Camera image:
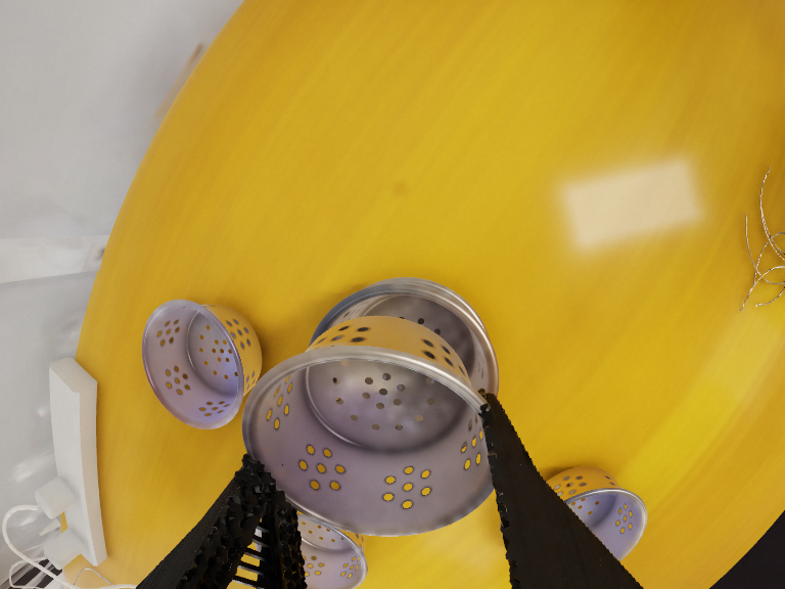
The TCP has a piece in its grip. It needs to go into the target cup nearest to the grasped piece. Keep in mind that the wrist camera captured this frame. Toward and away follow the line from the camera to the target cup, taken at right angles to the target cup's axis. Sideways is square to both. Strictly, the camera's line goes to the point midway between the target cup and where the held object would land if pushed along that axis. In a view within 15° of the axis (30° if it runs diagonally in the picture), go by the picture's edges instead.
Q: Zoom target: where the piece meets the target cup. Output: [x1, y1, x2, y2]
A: [160, 130, 570, 540]
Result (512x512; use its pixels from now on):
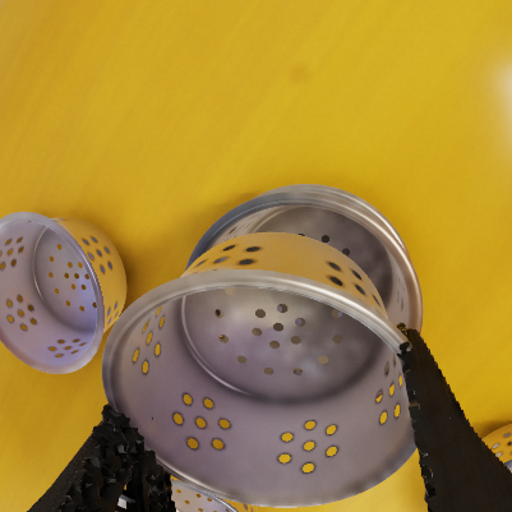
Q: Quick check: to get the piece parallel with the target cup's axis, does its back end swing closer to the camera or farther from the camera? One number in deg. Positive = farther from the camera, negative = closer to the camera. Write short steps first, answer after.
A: Leading end at (278, 326)
30 mm back along its center line: (263, 400)
If it were straight, that would be at (253, 375)
The difference has a component of 20.7 px farther from the camera
At about 3.66 px/mm, that's 20.7 / 3.66 = 5.7 mm
Its back end leans asin(5.7 / 30) = 11° that way, so its leading end points closer to the camera
Final answer: -11
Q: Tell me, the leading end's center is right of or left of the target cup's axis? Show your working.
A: Leading end at (278, 326), target cup at (297, 317)
Gap along the axis ≈ 8.7 mm
Pushed straight in, it lands at (283, 315)
Its miss has a component of 13.3 px left
Scale that way ≈ 3.36 px/mm
Offset = 13.3 / 3.36 = 4.0 mm
Final answer: Left
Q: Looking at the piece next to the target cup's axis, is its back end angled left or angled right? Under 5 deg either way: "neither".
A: Right
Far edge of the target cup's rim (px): (257, 403)
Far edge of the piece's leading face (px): (245, 393)
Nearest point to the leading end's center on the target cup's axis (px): (293, 328)
